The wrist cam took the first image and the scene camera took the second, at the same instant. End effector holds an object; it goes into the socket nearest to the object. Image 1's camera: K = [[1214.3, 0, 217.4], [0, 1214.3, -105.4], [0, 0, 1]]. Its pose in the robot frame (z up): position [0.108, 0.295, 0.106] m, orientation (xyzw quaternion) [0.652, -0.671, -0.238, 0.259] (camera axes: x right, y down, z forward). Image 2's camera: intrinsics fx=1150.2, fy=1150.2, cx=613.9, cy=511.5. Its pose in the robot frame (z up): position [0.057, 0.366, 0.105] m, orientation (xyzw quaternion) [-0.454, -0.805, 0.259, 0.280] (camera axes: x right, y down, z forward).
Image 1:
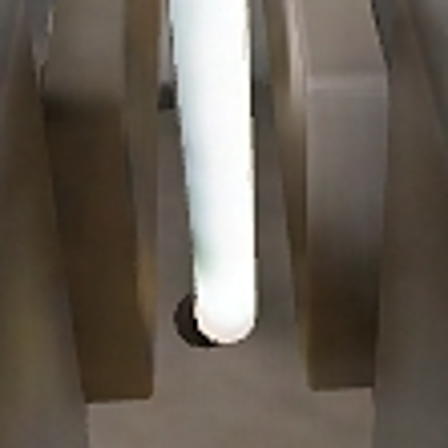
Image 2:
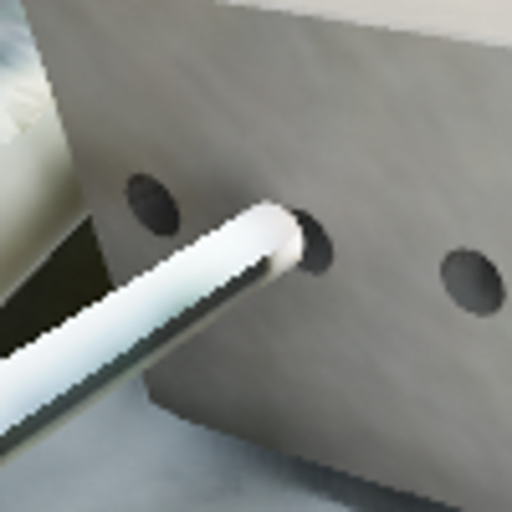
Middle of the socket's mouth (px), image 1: [205, 317]
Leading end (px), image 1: [226, 316]
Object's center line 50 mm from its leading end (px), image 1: [211, 82]
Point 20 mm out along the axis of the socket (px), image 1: [202, 232]
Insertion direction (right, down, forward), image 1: [0.01, 0.75, 0.66]
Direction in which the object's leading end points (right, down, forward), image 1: [0.04, 0.73, 0.68]
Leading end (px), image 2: [279, 232]
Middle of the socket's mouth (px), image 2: [303, 242]
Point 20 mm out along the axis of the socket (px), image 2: [190, 320]
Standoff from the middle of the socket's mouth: 1.0 mm
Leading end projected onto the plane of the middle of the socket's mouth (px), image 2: [285, 229]
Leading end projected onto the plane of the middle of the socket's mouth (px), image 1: [226, 320]

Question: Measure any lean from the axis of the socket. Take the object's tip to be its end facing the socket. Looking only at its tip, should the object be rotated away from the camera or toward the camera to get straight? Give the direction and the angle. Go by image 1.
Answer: Toward the camera, 2°

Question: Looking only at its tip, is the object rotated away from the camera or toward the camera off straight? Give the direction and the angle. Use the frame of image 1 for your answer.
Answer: Away from the camera, 2°

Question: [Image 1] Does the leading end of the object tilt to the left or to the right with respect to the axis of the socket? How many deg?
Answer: Right, 1°

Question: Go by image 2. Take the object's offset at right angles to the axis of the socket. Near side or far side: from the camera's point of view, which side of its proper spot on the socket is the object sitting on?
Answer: Far side
